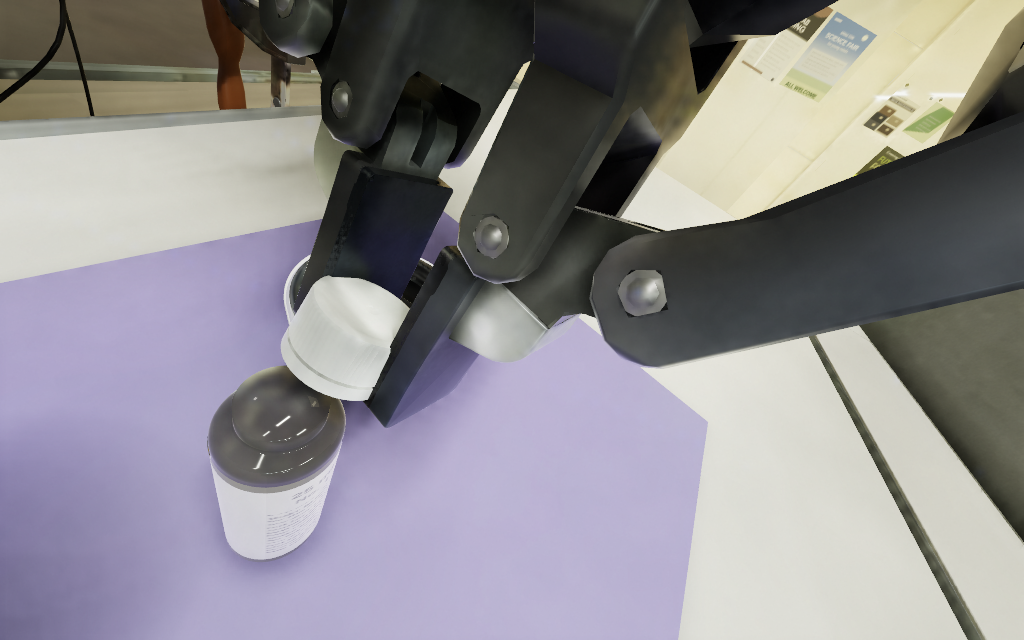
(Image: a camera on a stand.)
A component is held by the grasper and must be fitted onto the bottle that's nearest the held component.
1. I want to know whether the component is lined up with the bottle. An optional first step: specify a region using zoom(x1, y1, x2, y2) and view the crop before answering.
zoom(140, 230, 490, 580)
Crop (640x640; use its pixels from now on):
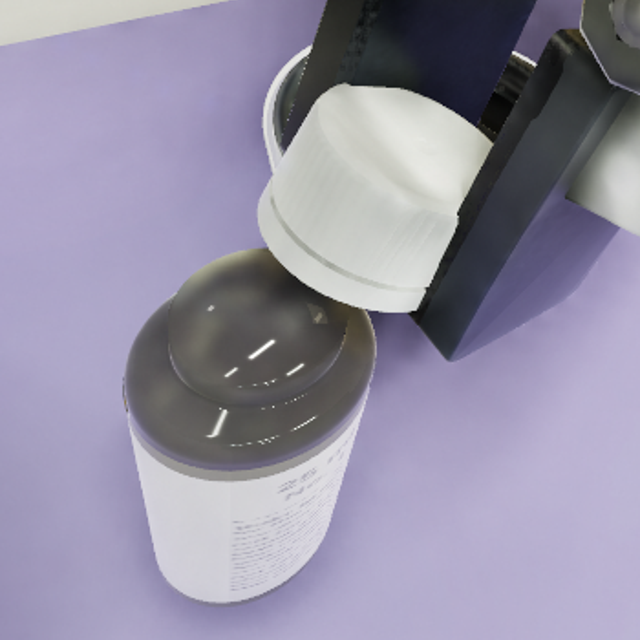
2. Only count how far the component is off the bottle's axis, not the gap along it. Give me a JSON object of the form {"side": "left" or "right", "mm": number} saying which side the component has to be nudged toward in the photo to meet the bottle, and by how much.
{"side": "left", "mm": 8.6}
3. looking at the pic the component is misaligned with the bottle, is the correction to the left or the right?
to the left
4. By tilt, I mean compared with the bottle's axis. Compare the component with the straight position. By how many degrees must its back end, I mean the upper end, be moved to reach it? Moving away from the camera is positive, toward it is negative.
-12°
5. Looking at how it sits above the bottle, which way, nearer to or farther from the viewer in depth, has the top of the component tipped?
Away from the viewer
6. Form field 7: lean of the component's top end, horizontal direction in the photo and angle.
Right, 16°
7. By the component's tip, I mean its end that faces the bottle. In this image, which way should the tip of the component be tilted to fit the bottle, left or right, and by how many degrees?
Right, 16 degrees
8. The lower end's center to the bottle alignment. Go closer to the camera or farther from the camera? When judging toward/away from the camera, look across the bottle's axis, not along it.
Closer
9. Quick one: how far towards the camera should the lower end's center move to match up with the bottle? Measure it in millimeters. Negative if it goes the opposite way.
5.2
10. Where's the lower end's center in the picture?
(367, 237)
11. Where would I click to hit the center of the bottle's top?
(264, 310)
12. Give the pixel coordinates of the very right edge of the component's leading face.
(460, 264)
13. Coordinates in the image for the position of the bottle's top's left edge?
(168, 307)
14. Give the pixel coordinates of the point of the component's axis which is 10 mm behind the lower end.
(410, 169)
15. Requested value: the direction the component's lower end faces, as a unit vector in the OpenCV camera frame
[-0.60, 0.74, 0.32]
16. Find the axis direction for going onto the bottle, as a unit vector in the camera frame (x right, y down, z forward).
[-0.42, 0.67, 0.62]
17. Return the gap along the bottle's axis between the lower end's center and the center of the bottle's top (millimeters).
6.9 mm
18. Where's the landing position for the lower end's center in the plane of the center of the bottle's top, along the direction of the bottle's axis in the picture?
(359, 273)
